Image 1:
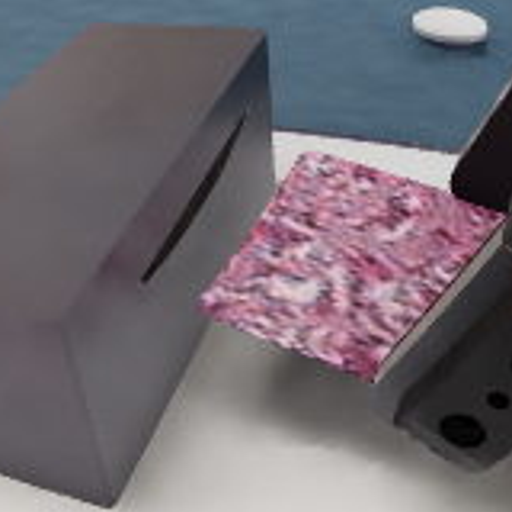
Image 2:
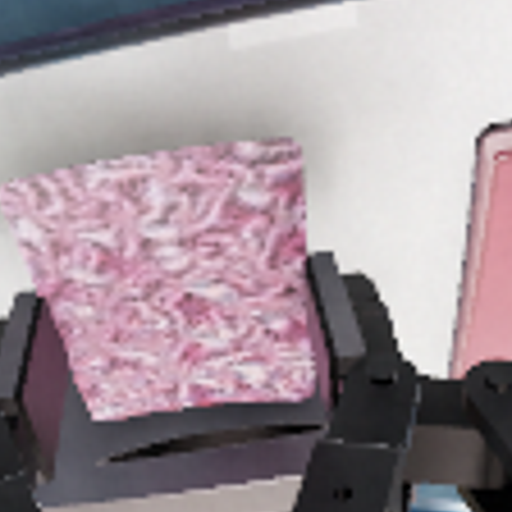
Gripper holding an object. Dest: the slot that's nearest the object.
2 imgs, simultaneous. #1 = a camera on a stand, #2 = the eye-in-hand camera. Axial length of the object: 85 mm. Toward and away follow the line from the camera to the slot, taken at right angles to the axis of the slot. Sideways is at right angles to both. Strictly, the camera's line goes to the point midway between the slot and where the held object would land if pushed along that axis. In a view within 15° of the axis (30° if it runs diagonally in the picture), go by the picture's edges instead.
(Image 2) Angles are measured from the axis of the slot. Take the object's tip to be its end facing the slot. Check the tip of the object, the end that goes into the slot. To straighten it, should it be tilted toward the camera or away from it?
Away from it

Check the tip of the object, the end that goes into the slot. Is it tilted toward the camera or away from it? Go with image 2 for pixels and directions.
Toward the camera

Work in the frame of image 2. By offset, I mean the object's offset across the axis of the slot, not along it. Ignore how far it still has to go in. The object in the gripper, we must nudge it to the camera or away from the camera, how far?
To the camera, 4.6 mm.

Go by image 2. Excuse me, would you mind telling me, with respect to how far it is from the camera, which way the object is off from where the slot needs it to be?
Too far from the camera

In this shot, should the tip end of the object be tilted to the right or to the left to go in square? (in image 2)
It should be tilted to the right.
